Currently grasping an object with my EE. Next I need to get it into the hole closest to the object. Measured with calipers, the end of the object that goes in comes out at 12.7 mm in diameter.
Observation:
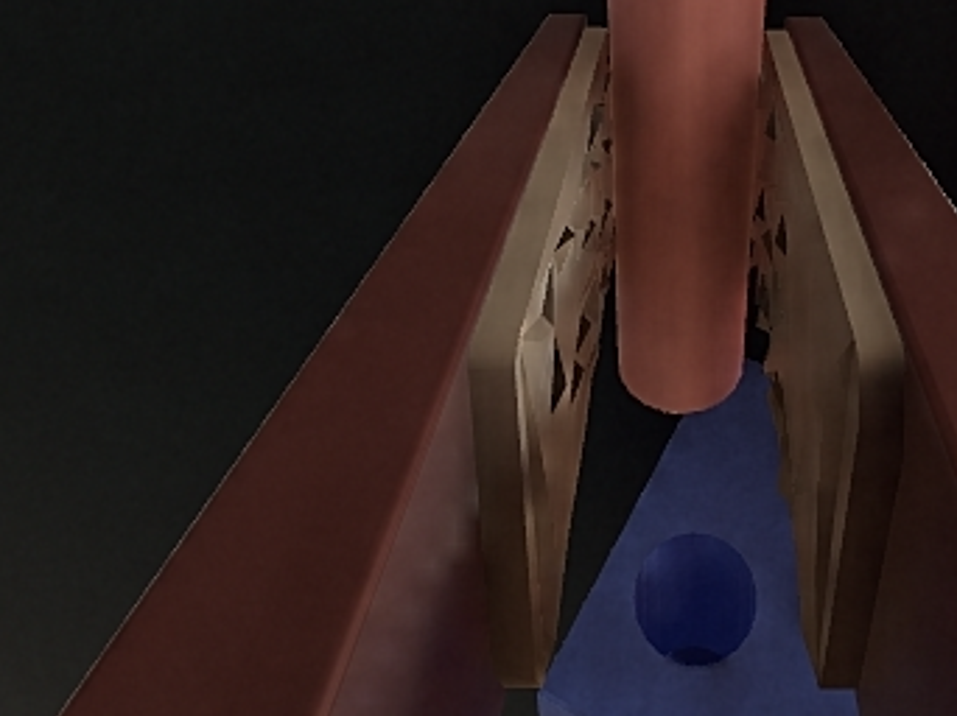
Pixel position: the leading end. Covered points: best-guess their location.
(680, 372)

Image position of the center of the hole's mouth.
(695, 594)

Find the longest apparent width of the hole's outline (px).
134

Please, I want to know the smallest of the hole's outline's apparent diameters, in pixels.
122

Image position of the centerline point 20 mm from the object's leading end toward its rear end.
(683, 205)

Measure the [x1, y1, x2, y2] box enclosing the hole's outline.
[634, 532, 756, 666]

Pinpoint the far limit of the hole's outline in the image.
(695, 532)

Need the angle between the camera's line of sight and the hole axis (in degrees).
32

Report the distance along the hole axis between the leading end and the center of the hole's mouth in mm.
31.0 mm

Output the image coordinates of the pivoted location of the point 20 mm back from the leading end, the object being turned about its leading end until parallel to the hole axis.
(680, 205)

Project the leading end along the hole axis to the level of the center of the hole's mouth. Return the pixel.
(680, 576)

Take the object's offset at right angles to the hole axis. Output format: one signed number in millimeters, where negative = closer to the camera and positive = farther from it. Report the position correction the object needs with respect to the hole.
-1.9

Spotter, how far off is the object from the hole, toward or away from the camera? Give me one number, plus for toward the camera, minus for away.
-1.9 mm
